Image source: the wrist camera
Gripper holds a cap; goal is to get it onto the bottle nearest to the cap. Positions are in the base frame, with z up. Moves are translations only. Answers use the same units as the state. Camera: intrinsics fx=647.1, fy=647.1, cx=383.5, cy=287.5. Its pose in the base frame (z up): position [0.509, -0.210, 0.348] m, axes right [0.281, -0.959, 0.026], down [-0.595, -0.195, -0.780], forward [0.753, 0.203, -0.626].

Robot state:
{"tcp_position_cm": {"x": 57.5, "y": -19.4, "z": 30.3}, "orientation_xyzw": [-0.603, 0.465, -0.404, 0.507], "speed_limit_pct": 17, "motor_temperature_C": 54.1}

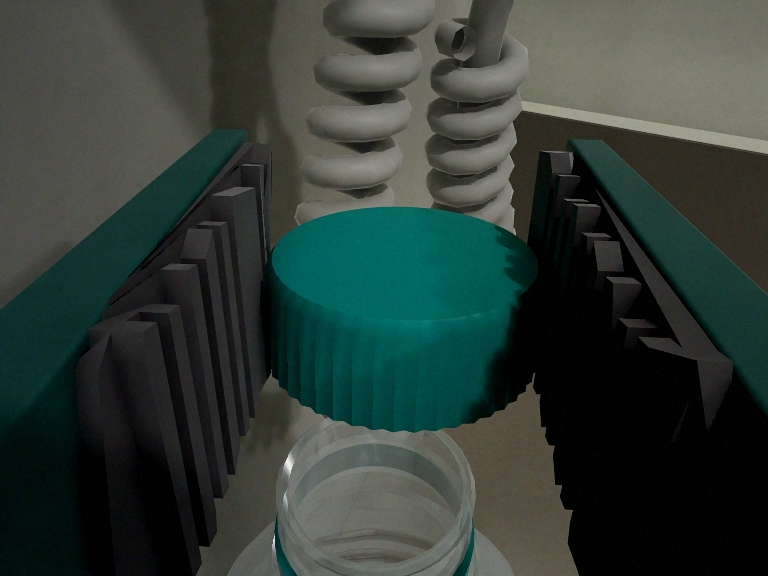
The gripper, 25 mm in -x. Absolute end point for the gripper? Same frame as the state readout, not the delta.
{"x": 55.0, "y": -19.4, "z": 30.3}
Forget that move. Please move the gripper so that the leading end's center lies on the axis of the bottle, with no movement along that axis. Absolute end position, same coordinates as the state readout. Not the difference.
{"x": 57.2, "y": -19.2, "z": 30.3}
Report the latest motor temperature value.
54.1 C
